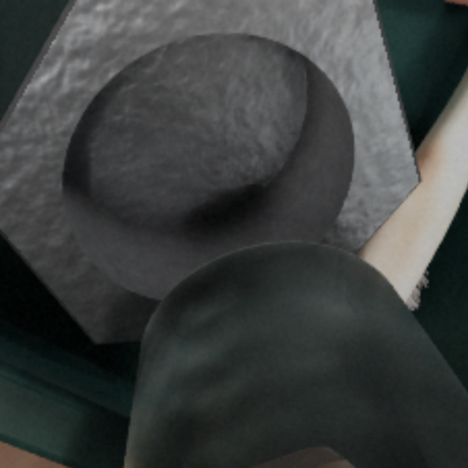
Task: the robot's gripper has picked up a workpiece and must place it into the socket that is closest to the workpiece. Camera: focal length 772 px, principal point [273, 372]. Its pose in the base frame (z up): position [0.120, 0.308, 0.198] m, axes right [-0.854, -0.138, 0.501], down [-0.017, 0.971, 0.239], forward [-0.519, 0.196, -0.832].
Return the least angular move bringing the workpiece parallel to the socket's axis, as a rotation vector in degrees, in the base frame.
[4, -5, 3]
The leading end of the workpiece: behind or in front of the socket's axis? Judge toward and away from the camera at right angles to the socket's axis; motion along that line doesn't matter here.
Behind
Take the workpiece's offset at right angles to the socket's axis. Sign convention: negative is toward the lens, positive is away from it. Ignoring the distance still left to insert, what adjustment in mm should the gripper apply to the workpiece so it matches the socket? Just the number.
-18.6
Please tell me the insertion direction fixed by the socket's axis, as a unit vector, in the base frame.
[-0.08, -0.51, -0.86]
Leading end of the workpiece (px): [272, 342]
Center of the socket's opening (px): [215, 185]
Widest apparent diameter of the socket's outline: 301 px
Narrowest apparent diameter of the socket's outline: 259 px
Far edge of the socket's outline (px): [259, 288]
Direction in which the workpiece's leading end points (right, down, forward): [-0.17, -0.73, 0.66]
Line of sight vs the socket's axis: 35°
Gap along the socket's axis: 32.4 mm
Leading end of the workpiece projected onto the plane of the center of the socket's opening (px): [232, 250]
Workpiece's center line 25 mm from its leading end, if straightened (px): [310, 430]
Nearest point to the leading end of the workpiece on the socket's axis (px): [255, 276]
